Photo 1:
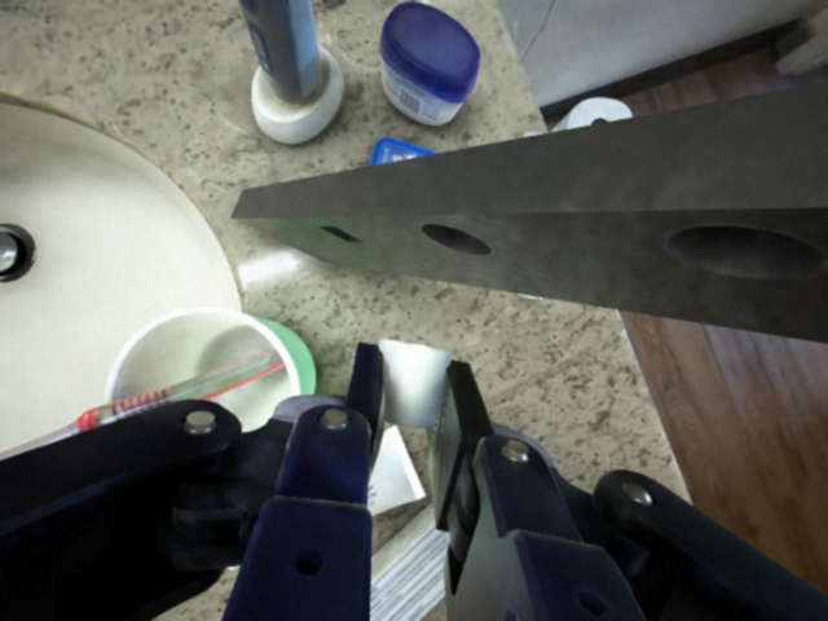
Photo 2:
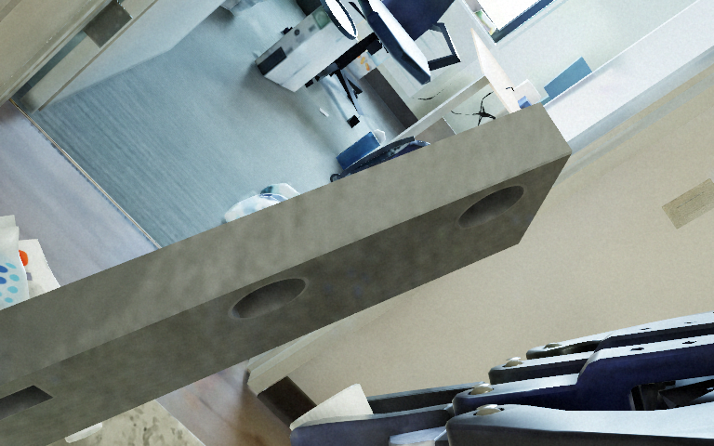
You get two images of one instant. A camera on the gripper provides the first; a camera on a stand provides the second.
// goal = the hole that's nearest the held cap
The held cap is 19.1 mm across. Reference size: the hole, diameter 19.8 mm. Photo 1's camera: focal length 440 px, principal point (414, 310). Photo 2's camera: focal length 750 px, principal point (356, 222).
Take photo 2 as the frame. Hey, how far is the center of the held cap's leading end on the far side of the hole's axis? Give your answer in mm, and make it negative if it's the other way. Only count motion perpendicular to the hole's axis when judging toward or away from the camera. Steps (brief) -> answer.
Photo 2: leading end at (323, 403), hole at (269, 298)
Photo 1: leading end at (416, 345), hole at (455, 240)
Let g be the gap along the axis, d the offset away from photo 2's camera, and s the offset to the right in photo 2
s ≈ 2.1 mm
In photo 2 it looks 27.7 mm out along the axis: 0.94 g + 0.33 d = 27.7
In photo 1 it looks 0.0 mm across the axis (right is positive): 0.8 d + 0.6 s = 0.0
Solving: g = 30.0 mm, d = -1.6 mm
Answer: -1.6
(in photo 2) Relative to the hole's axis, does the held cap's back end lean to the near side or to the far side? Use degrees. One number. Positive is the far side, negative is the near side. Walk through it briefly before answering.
Leading end at (323, 403)
10 mm back along its center line: (345, 441)
If it were straight, that would be at (341, 443)
The difference has a component of 0.8 px to the far side
At about 0.56 px/mm, that's 0.8 / 0.56 = 1.4 mm
Its back end leans asin(1.4 / 10) = 8° that way, so its leading end points to the near side
Answer: 8
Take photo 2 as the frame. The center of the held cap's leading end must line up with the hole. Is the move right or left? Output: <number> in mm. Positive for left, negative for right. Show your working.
Leading end at (323, 403), hole at (269, 298)
Gap along the axis ≈ 29.9 mm
Pushed straight in, it lands at (276, 293)
Its miss has a component of 8.4 px right
Scale that way ≈ 4.03 px/mm
Offset = 8.4 / 4.03 = 2.1 mm
Answer: 2.1
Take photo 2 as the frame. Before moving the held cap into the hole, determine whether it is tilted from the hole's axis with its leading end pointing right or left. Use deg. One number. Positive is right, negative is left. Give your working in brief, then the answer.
Leading end at (323, 403)
10 mm back along its center line: (345, 441)
If it were straight, that would be at (341, 443)
The difference has a component of 5.2 px right
At about 4.37 px/mm, that's 5.2 / 4.37 = 1.2 mm
Its back end leans asin(1.2 / 10) = 7° that way, so its leading end points left
Answer: -7
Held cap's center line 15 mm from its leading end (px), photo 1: (405, 404)
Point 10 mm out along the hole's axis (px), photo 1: (442, 275)
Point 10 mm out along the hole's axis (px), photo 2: (284, 333)
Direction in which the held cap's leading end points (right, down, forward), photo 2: [-0.52, -0.83, 0.22]
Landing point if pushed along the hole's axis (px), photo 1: (456, 237)
